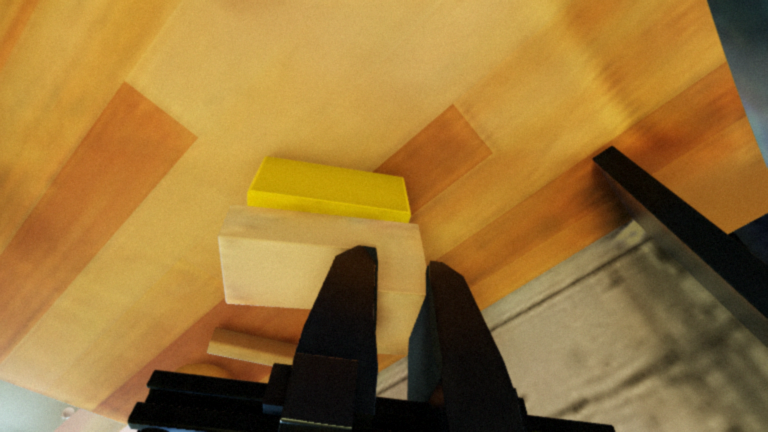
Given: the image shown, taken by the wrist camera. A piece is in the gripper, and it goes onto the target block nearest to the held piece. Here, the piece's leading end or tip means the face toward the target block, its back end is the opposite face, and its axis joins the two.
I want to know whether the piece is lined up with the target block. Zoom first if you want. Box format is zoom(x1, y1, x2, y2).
zoom(140, 20, 500, 380)
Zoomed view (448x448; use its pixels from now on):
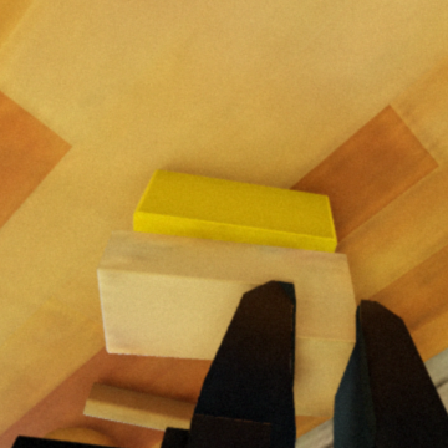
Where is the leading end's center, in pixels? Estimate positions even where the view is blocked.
(229, 283)
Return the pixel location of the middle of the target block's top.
(233, 266)
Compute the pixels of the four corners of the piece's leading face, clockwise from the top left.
(113, 227), (347, 253), (323, 327), (120, 311)
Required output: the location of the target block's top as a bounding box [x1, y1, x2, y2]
[131, 211, 339, 312]
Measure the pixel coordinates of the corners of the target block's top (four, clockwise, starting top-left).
(131, 211), (339, 241), (318, 312), (132, 290)
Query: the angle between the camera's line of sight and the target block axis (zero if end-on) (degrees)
37°
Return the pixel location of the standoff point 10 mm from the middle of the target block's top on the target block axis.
(230, 287)
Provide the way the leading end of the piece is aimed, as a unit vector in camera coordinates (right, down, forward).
[-0.05, -0.63, 0.78]
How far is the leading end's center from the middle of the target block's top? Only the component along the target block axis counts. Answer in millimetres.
18.4 mm
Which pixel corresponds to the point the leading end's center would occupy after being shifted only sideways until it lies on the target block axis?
(228, 306)
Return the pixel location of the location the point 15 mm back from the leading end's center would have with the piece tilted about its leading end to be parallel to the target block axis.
(224, 322)
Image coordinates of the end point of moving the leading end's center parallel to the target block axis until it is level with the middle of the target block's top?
(234, 244)
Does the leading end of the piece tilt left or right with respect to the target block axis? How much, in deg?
left, 1°
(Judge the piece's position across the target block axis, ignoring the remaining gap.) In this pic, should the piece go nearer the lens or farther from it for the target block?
Farther
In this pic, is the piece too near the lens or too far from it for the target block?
Too near
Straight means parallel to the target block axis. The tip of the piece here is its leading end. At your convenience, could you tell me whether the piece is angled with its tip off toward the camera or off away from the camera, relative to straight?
Toward
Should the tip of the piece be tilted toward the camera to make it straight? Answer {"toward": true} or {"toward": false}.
{"toward": false}
